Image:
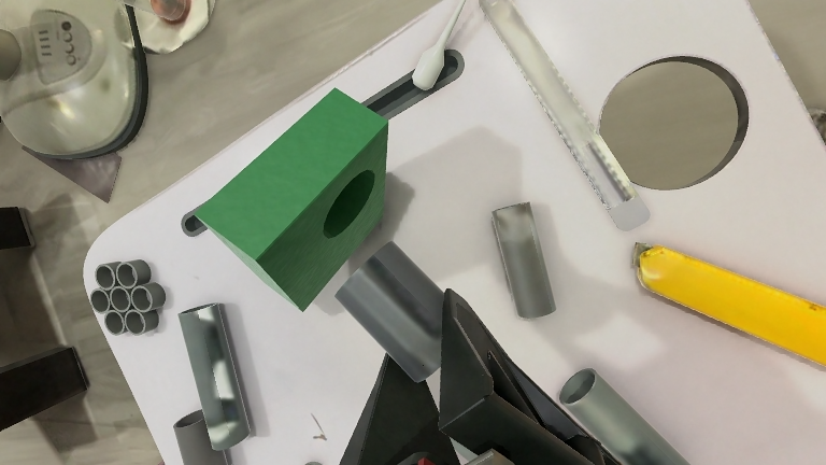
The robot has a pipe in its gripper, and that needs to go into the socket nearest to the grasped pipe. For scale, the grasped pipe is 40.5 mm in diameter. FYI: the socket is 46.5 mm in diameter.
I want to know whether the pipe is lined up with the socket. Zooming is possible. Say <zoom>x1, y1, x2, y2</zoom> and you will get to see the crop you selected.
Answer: <zoom>200, 50, 580, 430</zoom>
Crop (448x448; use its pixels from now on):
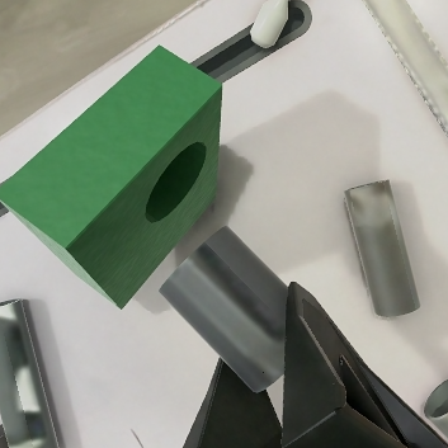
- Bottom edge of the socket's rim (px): (148, 222)
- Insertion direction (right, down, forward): [-0.82, -0.56, 0.15]
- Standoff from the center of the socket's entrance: 32 mm
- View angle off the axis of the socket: 71 deg
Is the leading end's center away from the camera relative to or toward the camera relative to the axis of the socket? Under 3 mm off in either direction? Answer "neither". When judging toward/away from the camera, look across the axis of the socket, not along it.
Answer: Toward
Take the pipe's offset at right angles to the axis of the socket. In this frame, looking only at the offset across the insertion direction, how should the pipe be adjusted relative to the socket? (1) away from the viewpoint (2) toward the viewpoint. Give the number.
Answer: 1
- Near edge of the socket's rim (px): (164, 170)
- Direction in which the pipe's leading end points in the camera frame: [-0.71, -0.70, 0.08]
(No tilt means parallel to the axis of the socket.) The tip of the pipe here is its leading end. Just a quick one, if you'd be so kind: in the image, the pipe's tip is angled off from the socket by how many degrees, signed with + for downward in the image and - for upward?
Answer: -10°
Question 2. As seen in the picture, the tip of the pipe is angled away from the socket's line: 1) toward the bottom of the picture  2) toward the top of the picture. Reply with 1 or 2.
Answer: 2
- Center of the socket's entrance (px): (177, 183)
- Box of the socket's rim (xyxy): [145, 141, 206, 222]
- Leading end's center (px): (194, 258)
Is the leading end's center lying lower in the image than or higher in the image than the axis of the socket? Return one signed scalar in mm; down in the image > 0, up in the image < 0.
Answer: 24
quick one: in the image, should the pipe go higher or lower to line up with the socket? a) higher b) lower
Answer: a
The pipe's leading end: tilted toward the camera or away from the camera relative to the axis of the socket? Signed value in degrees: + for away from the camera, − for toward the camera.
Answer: -5
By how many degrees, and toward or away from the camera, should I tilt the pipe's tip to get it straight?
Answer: 5 degrees, away from the camera.
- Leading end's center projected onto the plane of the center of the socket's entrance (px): (136, 217)
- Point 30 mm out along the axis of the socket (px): (227, 217)
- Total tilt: 11 deg
